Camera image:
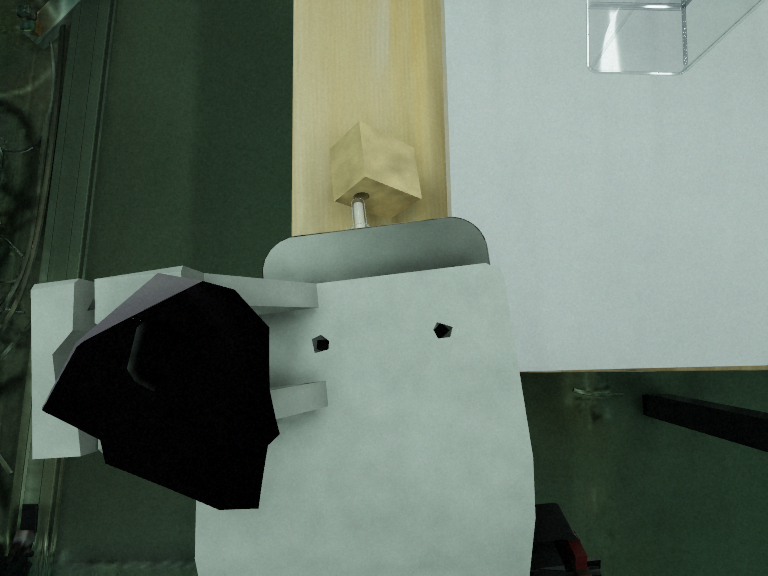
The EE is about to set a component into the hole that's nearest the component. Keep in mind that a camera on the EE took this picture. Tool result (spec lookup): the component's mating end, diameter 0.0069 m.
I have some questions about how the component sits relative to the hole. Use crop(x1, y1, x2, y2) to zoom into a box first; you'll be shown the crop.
crop(300, 140, 400, 240)
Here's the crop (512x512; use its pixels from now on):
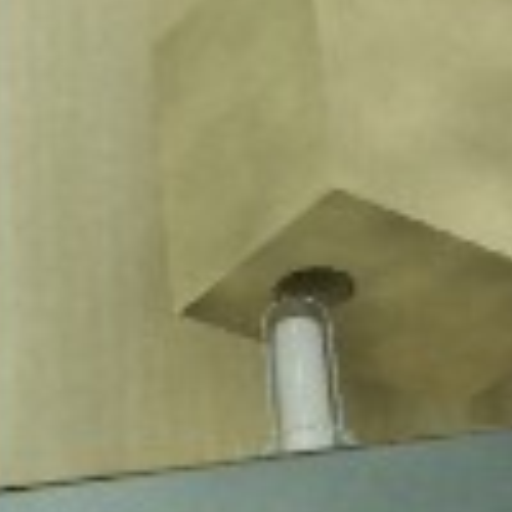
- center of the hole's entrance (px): (314,290)
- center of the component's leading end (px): (295,313)
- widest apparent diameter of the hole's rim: 83 px
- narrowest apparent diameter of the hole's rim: 45 px
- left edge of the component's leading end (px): (262,316)
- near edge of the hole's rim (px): (312,267)
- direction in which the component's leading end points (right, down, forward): [-0.11, -0.90, 0.41]
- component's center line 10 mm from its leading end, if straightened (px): (304,400)
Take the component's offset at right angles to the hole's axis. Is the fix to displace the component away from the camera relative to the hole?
No
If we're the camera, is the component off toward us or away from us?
away from us
